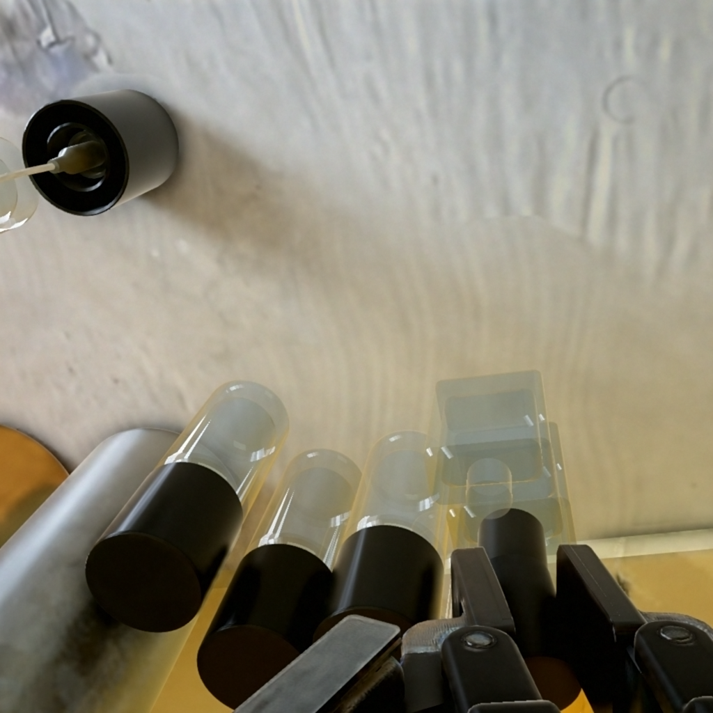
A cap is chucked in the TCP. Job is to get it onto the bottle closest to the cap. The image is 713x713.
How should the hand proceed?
Swing the cap's tail end 10 deg to the left and 7 deg nearer to the camera, pivoting on its leading end. Move the cap 5 mm to the left. Then slide it straight on.
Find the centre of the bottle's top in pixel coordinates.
[488, 499]
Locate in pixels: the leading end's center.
[509, 585]
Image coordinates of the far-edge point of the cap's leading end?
[508, 614]
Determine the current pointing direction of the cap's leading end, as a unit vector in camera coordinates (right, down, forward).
[-0.01, -0.49, 0.87]
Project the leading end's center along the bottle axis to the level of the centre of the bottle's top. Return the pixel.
[507, 502]
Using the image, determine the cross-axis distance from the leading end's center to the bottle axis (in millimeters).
5 mm
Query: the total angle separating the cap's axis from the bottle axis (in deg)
12 deg
